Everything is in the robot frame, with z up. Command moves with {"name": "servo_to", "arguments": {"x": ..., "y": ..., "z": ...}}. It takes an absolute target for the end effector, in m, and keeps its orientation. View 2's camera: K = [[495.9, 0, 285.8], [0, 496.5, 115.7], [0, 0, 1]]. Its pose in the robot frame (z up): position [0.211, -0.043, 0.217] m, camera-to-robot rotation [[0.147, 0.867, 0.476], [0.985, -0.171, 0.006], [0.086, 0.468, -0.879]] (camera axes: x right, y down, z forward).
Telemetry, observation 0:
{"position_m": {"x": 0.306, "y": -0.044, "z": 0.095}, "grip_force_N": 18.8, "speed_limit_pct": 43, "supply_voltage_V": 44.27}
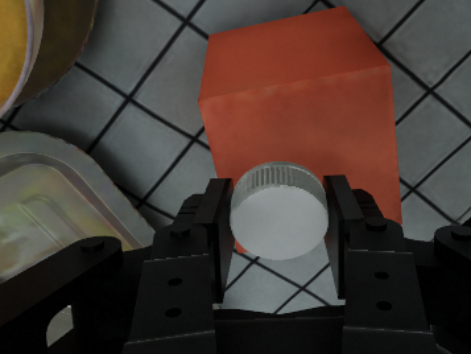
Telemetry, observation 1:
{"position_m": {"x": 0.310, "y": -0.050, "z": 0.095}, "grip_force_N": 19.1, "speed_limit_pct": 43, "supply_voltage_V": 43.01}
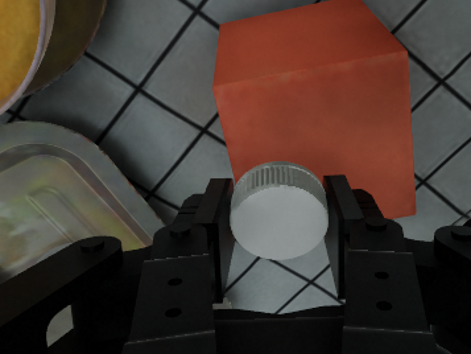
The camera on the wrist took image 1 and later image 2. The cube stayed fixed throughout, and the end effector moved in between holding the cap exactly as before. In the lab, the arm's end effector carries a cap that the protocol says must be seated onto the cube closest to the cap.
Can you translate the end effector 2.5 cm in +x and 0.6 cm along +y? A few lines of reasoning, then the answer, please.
Now at {"x": 0.310, "y": -0.050, "z": 0.095}
Move by {"x": 0.025, "y": 0.006, "z": 0.000}
x: 0.310 + 0.025 = 0.335
y: -0.050 + 0.006 = -0.044
z: 0.095 + 0.000 = 0.095
So: {"name": "servo_to", "arguments": {"x": 0.335, "y": -0.044, "z": 0.095}}

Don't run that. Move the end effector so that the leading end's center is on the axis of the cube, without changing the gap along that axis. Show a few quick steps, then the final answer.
Now at {"x": 0.310, "y": -0.050, "z": 0.095}
Move by {"x": 0.003, "y": 0.018, "z": 0.000}
x: 0.310 + 0.003 = 0.313
y: -0.050 + 0.018 = -0.032
z: 0.095 + 0.000 = 0.095
So: {"name": "servo_to", "arguments": {"x": 0.313, "y": -0.032, "z": 0.095}}

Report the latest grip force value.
19.1 N
